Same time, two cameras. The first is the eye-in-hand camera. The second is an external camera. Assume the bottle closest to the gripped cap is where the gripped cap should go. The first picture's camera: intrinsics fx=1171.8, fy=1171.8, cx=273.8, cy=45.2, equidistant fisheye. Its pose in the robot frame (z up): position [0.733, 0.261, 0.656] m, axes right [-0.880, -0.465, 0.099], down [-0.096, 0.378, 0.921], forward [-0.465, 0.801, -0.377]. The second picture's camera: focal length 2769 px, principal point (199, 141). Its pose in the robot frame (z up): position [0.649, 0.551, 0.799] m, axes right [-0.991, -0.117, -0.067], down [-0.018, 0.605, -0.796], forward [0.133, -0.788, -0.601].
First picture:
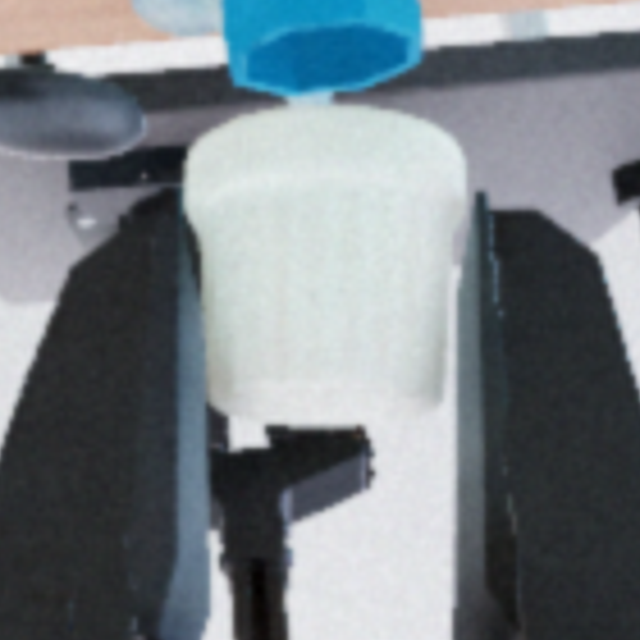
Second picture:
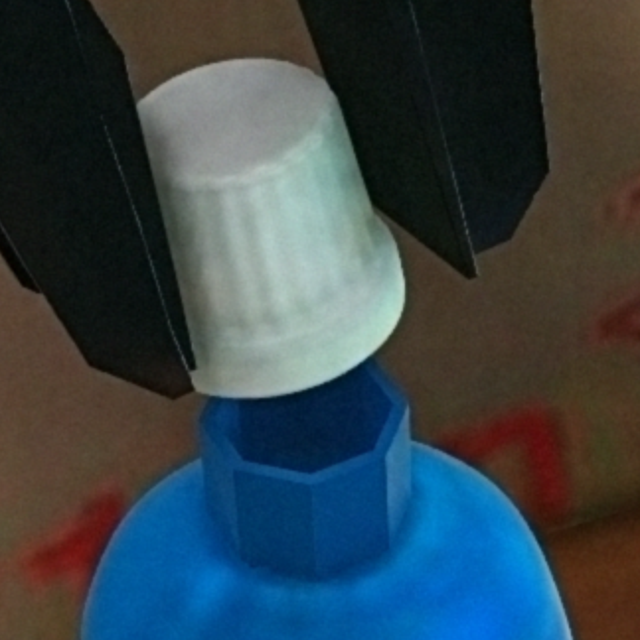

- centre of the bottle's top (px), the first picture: (326, 60)
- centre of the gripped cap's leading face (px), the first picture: (325, 158)
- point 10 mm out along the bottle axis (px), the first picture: (338, 156)
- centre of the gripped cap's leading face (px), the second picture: (273, 316)
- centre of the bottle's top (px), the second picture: (303, 411)
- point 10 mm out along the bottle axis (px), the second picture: (299, 335)
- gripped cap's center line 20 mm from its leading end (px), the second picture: (233, 149)
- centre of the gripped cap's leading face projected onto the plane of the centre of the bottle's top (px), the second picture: (279, 399)
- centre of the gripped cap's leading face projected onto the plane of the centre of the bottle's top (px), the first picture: (312, 51)
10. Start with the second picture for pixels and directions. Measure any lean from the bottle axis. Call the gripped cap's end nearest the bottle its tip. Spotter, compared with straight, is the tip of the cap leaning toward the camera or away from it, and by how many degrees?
Toward the camera, 3°
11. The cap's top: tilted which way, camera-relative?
Away from the camera.
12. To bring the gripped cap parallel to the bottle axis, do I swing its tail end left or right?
right
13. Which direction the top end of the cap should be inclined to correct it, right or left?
It should be inclined to the right.
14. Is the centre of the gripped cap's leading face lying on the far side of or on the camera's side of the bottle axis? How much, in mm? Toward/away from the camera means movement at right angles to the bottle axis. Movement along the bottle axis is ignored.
far side, 2.0 mm
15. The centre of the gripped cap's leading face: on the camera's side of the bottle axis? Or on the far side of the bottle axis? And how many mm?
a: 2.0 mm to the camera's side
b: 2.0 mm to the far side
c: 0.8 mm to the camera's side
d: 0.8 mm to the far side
b
